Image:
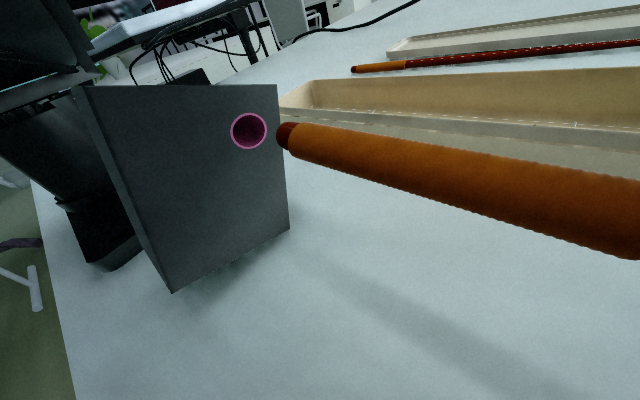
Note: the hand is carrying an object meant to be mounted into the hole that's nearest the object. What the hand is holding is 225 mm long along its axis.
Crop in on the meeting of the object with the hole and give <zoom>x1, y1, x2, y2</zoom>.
<zoom>130, 0, 450, 320</zoom>
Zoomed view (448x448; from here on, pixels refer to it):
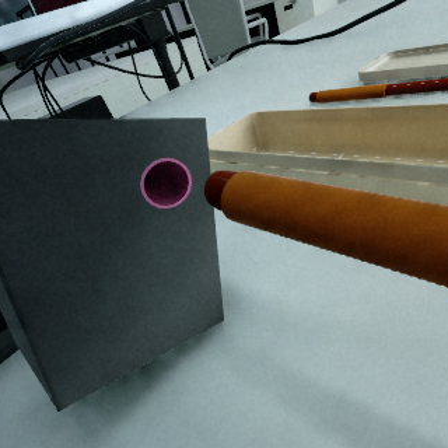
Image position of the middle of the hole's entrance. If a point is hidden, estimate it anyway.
(167, 183)
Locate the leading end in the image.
(214, 188)
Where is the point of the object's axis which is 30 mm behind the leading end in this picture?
(364, 225)
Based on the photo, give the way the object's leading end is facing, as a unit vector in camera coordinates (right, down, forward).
[-0.75, -0.33, 0.57]
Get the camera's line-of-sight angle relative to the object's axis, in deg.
42°
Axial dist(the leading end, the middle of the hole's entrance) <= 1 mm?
no
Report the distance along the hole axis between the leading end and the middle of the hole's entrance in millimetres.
23.4 mm
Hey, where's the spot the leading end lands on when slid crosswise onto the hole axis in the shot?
(232, 196)
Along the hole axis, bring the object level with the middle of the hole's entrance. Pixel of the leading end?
(149, 176)
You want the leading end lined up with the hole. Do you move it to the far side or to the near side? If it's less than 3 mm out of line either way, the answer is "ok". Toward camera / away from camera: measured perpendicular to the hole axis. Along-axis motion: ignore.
far side
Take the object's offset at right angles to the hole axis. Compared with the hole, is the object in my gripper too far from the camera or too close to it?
It's too close to the camera.
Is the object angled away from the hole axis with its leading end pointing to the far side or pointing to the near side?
near side
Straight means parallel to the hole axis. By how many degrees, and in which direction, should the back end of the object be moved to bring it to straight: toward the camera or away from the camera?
2°, toward the camera
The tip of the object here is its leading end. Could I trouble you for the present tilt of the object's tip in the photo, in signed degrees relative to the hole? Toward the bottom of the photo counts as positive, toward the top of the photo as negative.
-2°
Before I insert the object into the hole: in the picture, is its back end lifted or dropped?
Dropped
